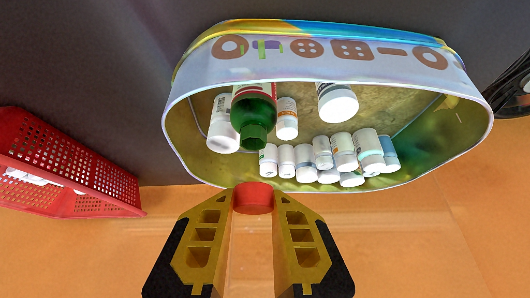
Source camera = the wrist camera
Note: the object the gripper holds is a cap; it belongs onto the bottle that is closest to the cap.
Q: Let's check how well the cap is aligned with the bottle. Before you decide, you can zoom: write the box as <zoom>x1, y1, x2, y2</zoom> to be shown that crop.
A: <zoom>200, 130, 320, 250</zoom>
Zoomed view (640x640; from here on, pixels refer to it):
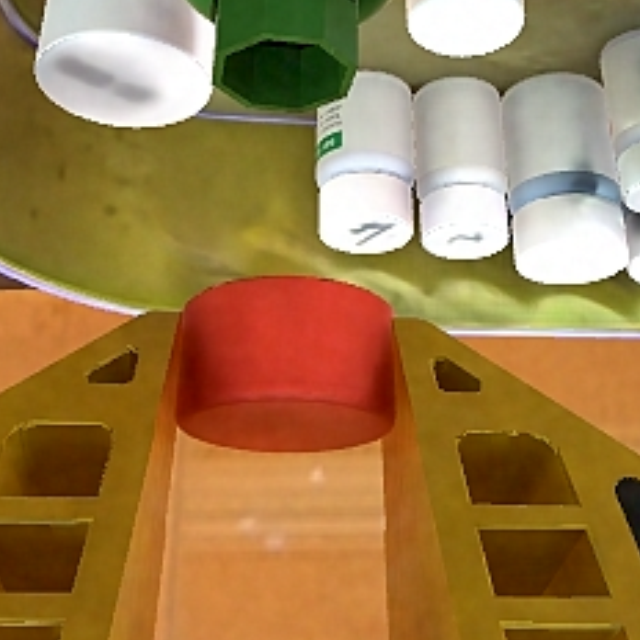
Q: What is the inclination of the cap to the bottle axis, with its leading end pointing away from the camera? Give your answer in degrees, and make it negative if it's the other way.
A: 0
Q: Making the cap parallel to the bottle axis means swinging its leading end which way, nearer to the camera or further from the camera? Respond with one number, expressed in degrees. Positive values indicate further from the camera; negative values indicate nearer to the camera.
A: 0
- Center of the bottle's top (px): x=284, y=76
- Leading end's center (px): x=289, y=314
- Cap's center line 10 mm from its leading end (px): x=287, y=391
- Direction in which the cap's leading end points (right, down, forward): [0.00, -0.85, 0.52]
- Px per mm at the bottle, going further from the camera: 3.7
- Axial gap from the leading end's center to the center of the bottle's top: 36.5 mm
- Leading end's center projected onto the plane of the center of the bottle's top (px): x=296, y=76
